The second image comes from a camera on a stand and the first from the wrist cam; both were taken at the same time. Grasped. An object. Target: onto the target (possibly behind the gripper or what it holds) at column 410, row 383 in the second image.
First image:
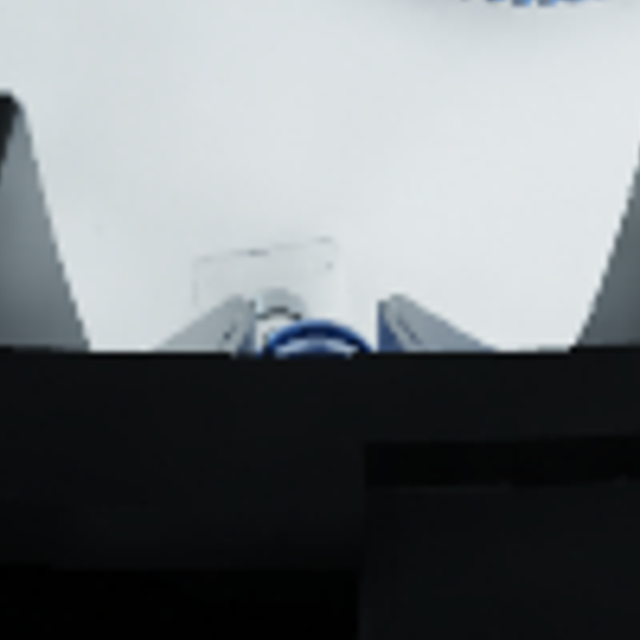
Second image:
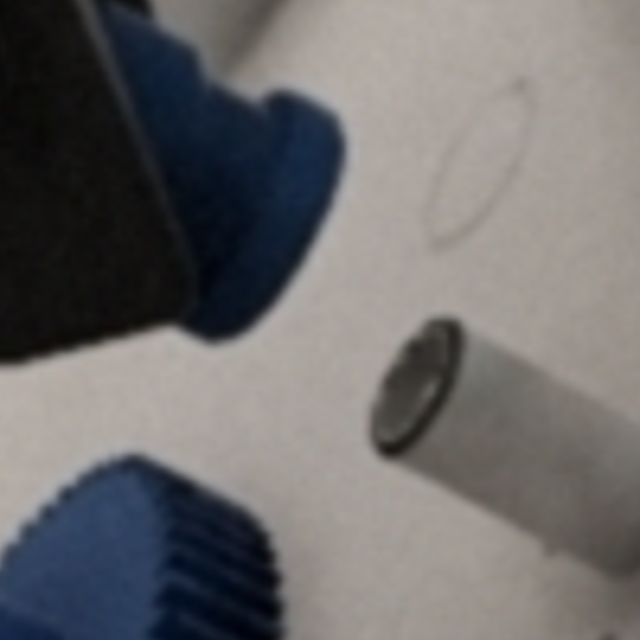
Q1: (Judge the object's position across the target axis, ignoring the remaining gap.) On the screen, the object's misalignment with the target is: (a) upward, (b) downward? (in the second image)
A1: (a) upward

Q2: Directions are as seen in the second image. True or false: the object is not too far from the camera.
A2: False

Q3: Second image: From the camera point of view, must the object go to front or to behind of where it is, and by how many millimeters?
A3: To front, 2.3 mm
